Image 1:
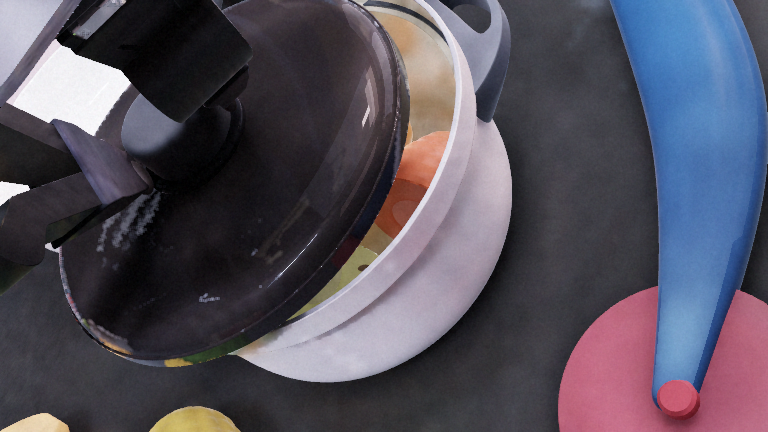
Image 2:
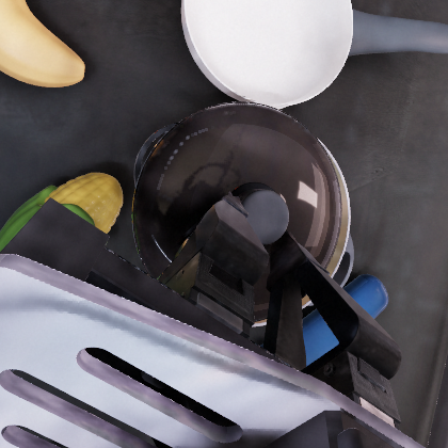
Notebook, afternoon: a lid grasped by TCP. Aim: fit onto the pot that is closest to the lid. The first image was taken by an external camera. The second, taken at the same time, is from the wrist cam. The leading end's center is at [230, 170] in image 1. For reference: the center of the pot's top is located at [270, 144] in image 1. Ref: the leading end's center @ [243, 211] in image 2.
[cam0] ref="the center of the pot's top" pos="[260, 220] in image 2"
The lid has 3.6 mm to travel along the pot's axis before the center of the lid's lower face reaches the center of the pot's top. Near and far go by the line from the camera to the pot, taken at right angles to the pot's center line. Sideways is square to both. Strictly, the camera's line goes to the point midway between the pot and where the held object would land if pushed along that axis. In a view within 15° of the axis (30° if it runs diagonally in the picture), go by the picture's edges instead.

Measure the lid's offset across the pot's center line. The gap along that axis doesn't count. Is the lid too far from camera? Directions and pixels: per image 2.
No
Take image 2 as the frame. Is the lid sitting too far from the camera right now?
No
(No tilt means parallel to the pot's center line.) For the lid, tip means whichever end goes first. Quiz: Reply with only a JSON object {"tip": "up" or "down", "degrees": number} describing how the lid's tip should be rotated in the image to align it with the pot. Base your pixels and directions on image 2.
{"tip": "up", "degrees": 2}
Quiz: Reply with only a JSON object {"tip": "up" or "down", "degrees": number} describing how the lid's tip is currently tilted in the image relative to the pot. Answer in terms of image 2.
{"tip": "down", "degrees": 2}
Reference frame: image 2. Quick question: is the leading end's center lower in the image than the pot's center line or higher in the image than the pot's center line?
Higher
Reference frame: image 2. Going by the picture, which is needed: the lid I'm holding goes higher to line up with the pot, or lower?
lower
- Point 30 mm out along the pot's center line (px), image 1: [202, 82]
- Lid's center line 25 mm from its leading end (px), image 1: [169, 121]
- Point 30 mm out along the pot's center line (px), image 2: [283, 228]
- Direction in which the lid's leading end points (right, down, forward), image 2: [-0.35, 0.02, 0.94]
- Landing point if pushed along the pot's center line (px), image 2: [241, 210]
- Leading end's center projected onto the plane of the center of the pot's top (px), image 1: [238, 177]
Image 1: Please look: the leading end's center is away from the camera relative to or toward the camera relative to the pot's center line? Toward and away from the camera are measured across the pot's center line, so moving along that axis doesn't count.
Away
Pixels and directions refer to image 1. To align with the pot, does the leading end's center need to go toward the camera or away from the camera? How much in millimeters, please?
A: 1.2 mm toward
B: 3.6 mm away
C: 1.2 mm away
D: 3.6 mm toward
A
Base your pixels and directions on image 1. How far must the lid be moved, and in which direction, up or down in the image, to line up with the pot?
12.7 mm up
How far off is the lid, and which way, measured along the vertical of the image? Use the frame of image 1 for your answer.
12.7 mm toward the bottom
